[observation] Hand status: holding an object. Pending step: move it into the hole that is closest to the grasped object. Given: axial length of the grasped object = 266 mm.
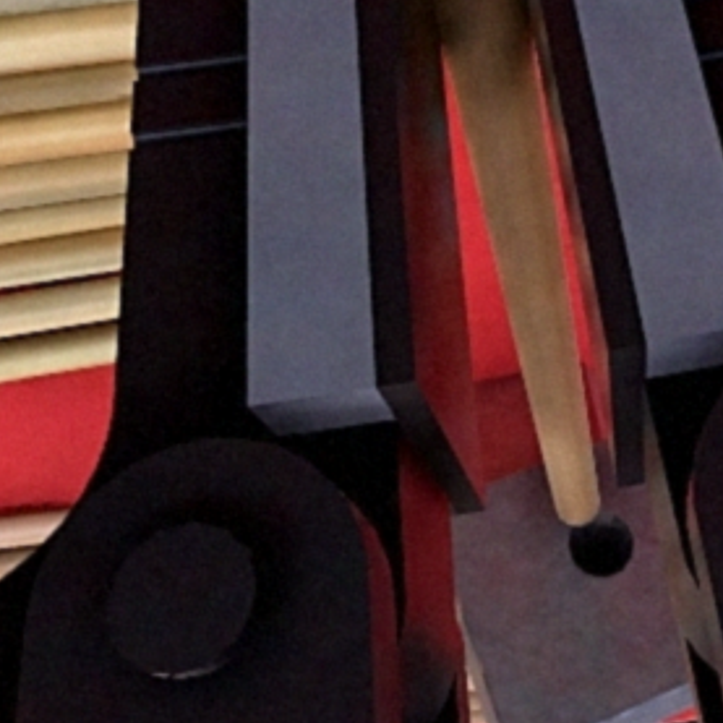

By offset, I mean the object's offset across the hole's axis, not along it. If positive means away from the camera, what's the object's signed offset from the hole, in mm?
+4.2 mm

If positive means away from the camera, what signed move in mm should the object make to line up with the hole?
-4.2 mm

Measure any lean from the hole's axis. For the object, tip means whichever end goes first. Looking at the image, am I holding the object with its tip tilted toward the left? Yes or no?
No

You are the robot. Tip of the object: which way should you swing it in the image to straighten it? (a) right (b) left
b
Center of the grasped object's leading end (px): (577, 505)
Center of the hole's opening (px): (601, 543)
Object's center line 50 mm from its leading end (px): (549, 360)
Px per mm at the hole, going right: 6.6
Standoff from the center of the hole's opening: 2.1 mm
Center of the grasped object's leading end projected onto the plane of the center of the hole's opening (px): (576, 509)
